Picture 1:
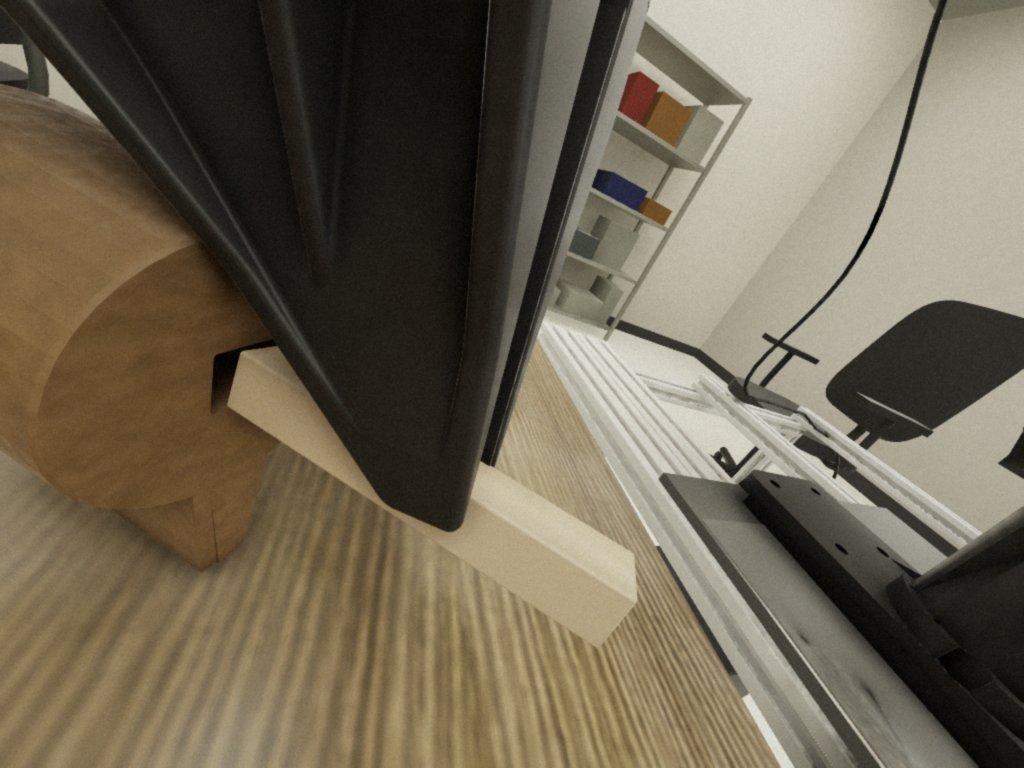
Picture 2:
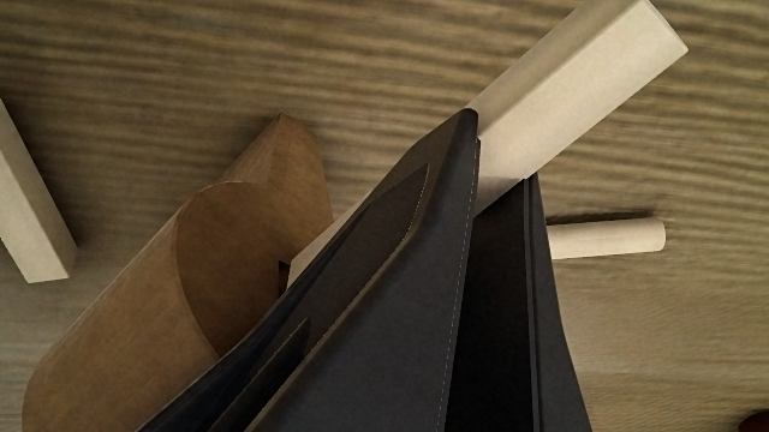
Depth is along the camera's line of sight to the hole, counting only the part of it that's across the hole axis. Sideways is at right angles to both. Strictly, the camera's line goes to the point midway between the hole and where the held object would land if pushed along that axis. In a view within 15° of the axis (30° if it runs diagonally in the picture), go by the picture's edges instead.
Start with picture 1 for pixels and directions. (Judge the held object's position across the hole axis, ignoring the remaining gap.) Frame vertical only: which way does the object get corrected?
Toward the bottom
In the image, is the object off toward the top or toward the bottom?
Top
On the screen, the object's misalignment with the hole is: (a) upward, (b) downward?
(a) upward
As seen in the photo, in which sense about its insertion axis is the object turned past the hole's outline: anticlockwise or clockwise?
clockwise
